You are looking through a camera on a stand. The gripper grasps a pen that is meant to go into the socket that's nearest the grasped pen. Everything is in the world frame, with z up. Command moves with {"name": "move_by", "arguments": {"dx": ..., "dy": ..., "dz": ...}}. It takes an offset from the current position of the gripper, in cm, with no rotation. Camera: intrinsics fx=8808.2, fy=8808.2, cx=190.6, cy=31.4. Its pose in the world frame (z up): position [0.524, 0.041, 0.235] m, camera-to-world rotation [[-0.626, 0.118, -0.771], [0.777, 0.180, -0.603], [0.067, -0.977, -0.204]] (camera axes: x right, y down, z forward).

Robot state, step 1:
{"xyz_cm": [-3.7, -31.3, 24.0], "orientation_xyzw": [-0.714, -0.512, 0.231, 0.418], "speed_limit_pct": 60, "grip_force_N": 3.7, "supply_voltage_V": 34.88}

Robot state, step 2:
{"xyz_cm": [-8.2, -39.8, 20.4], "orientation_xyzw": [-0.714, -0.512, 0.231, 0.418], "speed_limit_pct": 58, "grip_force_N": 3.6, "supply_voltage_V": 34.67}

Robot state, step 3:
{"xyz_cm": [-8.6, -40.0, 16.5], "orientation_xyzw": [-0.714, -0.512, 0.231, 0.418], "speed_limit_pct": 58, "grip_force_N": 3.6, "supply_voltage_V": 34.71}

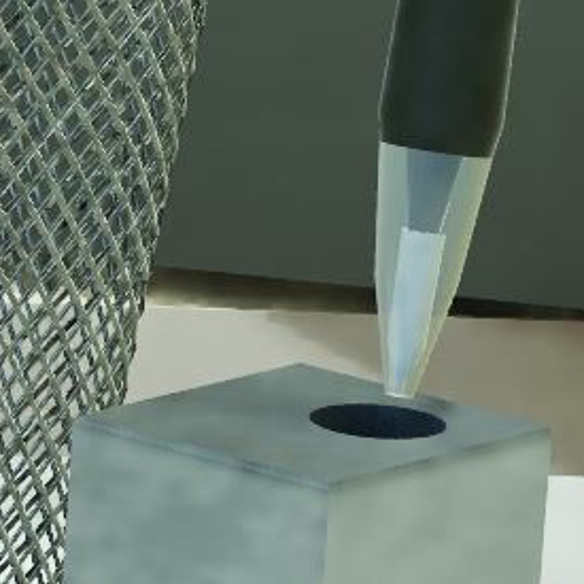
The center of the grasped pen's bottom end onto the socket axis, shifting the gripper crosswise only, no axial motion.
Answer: {"name": "move_by", "arguments": {"dx": 0.2, "dy": 0.0, "dz": 0.0}}

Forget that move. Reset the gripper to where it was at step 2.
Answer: {"name": "move_by", "arguments": {"dx": 0.4, "dy": 0.2, "dz": 3.9}}

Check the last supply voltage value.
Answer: 34.71 V
